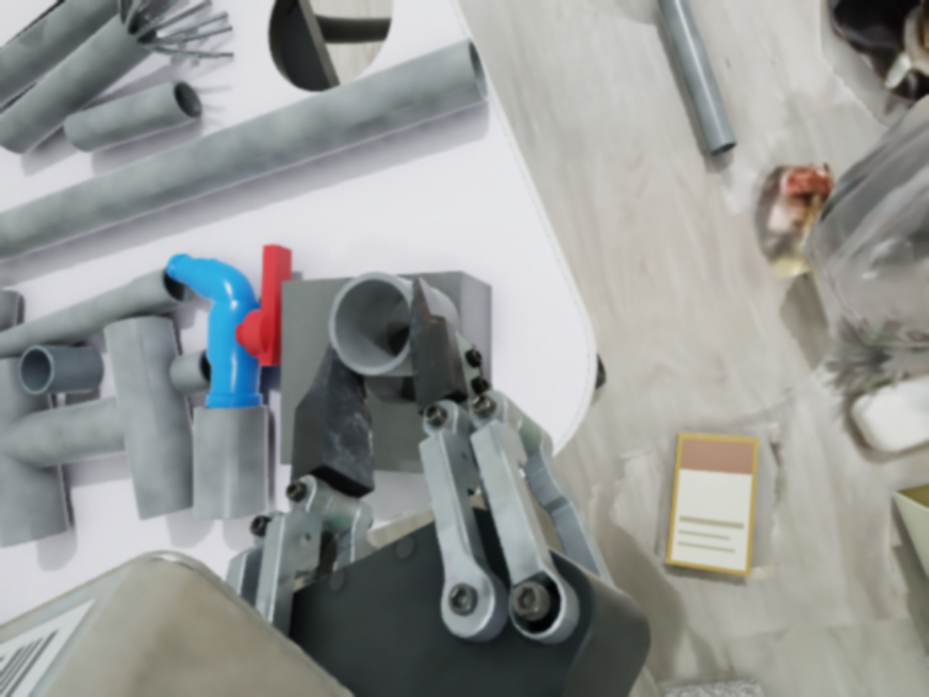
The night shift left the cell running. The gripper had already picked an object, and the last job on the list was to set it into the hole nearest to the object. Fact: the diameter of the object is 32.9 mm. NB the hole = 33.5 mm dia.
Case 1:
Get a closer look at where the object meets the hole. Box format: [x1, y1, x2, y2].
[310, 160, 560, 410]
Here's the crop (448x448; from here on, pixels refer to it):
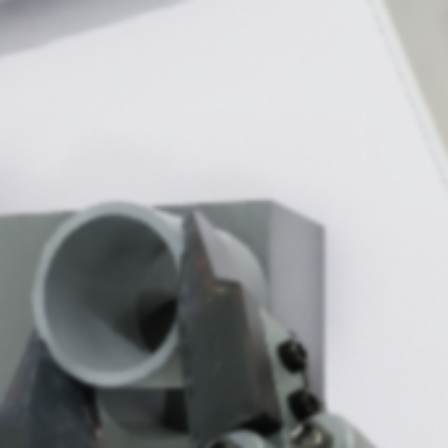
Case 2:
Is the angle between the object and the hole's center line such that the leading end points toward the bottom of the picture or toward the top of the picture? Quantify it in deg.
Down, 1°
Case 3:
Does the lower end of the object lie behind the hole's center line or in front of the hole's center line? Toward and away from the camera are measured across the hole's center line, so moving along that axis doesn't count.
In front
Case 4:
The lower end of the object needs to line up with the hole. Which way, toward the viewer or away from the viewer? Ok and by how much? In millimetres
Away, 13 mm
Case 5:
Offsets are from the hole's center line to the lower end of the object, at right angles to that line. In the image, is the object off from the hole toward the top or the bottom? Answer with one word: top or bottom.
top
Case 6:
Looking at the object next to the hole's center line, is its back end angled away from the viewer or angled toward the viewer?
Away
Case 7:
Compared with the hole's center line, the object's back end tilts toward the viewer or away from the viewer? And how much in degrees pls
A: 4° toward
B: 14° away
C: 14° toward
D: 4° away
D
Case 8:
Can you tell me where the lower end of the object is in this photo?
x=195, y=307
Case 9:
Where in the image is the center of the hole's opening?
x=158, y=364
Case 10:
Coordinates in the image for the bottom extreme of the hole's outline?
x=152, y=440
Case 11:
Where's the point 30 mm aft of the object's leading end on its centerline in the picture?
x=118, y=295
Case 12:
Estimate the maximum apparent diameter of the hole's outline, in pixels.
152 px
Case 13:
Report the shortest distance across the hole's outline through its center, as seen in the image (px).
137 px
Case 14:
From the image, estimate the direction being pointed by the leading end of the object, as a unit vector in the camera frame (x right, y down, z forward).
[0.39, 0.05, 0.92]
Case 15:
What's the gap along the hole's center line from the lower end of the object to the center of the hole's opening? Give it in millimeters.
12 mm
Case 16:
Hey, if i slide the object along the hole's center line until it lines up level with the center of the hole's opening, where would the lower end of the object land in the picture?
x=217, y=310
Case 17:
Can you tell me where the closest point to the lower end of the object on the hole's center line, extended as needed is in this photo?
x=134, y=364
